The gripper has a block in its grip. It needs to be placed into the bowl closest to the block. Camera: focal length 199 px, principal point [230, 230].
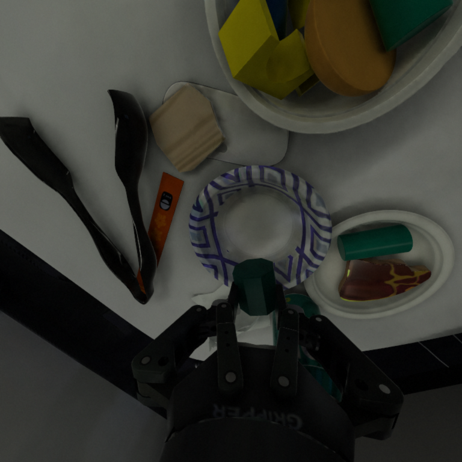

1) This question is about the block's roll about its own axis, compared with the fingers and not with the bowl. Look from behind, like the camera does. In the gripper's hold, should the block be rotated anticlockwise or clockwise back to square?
It should be rotated clockwise by 11.3 degrees.
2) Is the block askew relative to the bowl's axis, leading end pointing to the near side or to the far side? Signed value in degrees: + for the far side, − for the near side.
8.3
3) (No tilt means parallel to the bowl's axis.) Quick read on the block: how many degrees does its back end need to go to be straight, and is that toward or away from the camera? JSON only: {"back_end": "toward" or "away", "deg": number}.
{"back_end": "away", "deg": 8.3}
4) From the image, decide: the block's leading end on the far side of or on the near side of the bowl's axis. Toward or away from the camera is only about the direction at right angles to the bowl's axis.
Far side
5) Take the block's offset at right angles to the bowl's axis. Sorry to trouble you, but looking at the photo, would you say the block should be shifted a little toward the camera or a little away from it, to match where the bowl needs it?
toward
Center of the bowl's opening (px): [255, 241]
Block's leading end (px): [257, 275]
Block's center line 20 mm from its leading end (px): [256, 286]
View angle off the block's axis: 30.5 deg
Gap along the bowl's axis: 14.6 mm
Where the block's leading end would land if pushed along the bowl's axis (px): [257, 267]
